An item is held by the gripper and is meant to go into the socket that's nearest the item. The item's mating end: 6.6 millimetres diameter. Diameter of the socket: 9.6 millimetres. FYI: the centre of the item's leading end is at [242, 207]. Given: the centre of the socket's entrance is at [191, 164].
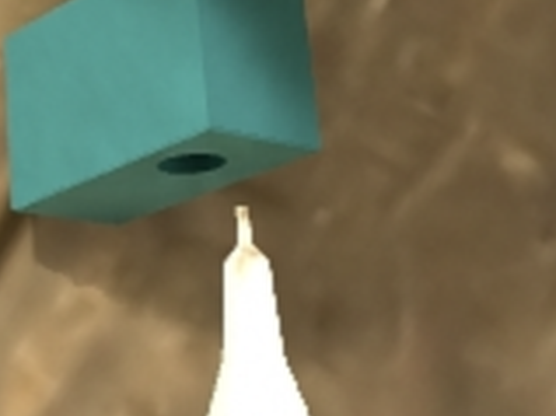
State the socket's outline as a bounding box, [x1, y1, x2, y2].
[156, 153, 226, 174]

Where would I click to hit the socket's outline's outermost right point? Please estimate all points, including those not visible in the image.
[227, 161]

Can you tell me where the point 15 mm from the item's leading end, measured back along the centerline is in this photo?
[250, 315]

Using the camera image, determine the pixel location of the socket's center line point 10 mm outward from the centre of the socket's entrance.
[197, 234]

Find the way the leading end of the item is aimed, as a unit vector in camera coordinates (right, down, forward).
[-0.03, -0.94, 0.33]

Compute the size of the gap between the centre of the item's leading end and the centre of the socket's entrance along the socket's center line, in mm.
5.6

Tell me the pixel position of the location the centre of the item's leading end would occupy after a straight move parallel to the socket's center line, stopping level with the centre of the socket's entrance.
[238, 168]

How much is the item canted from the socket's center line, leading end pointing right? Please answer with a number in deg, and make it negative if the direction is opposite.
1

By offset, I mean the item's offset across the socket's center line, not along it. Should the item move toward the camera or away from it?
toward

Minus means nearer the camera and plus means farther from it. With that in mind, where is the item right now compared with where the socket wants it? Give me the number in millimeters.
+4.2 mm
